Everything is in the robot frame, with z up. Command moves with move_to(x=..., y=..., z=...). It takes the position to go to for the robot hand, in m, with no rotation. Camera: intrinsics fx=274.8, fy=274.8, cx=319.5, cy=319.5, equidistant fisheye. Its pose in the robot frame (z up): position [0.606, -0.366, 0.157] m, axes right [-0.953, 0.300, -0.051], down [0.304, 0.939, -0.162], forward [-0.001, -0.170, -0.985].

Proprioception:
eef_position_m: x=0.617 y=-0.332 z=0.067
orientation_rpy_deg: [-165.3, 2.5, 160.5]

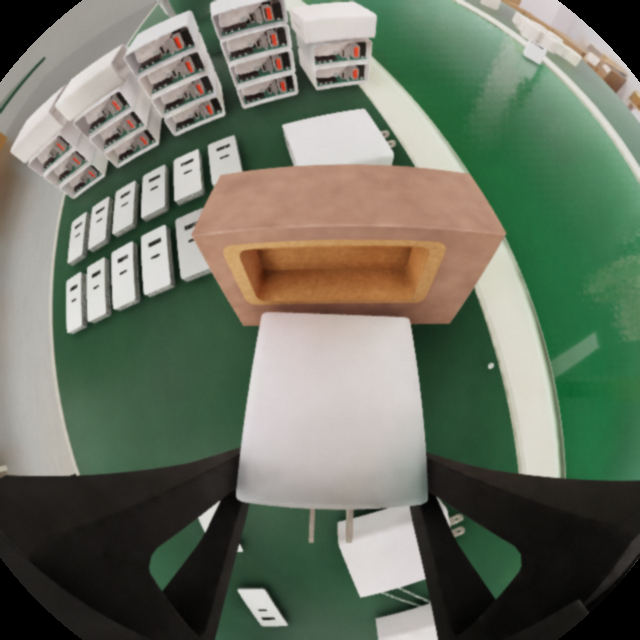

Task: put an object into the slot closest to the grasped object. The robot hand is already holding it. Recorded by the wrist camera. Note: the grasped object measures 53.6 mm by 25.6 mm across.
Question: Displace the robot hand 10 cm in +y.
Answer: move_to(x=0.617, y=-0.232, z=0.067)
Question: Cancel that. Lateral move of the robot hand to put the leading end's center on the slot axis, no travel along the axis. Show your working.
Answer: Now at x=0.617 y=-0.332 z=0.067
Move by x=-0.003 y=-0.009 z=0.027
x: 0.617 - 0.003 = 0.614
y: -0.332 - 0.009 = -0.341
z: 0.067 + 0.027 = 0.094
Answer: move_to(x=0.614, y=-0.341, z=0.094)
